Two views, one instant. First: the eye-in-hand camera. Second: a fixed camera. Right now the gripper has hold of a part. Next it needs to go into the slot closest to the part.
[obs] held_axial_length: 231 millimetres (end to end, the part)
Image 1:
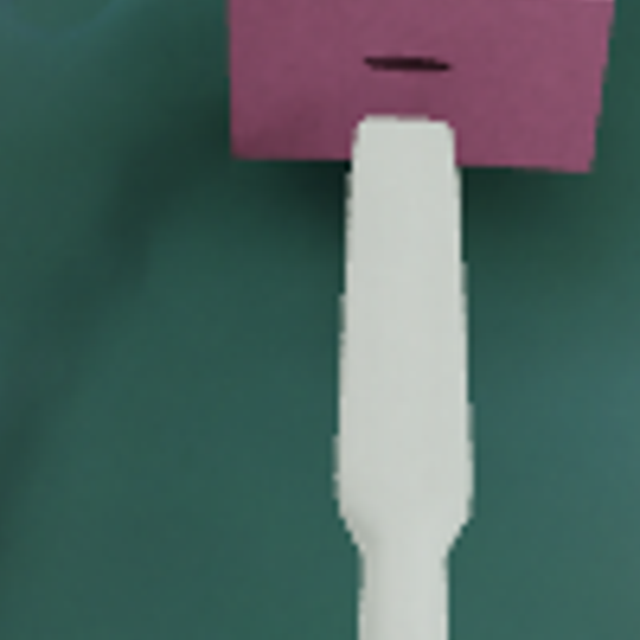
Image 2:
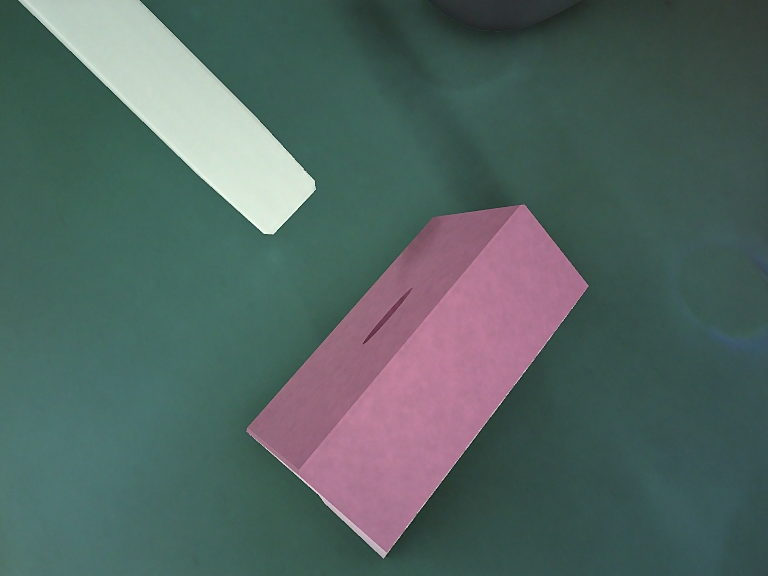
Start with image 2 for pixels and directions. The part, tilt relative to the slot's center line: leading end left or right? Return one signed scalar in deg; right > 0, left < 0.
2

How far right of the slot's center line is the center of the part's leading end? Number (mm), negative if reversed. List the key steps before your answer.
Leading end at [294, 211], slot at [388, 315]
Gap along the axis ≈ 33.2 mm
Pushed straight in, it lands at [391, 314]
Its miss has a component of 3.3 px right
Scale that way ≈ 4.24 px/mm
Offset = 3.3 / 4.24 = 0.8 mm
Final answer: 0.8

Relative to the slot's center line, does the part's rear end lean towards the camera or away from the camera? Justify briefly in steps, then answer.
Leading end at [294, 211]
50 mm back along its center line: [115, 35]
If it were straight, that would be at [118, 25]
The difference has a component of 4.0 px away from the camera
At about 0.93 px/mm, that's 4.0 / 0.93 = 4.3 mm
Its rear end leans asin(4.3 / 50) = 5° that way, so its leading end points towards the camera
Final answer: Away
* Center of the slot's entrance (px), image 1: [406, 64]
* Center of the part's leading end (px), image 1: [404, 121]
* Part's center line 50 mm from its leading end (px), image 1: [405, 284]
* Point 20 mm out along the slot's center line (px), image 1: [406, 101]
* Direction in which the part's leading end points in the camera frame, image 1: [-0.01, -0.78, 0.62]
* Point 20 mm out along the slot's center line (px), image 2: [331, 255]
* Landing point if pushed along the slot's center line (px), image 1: [405, 57]
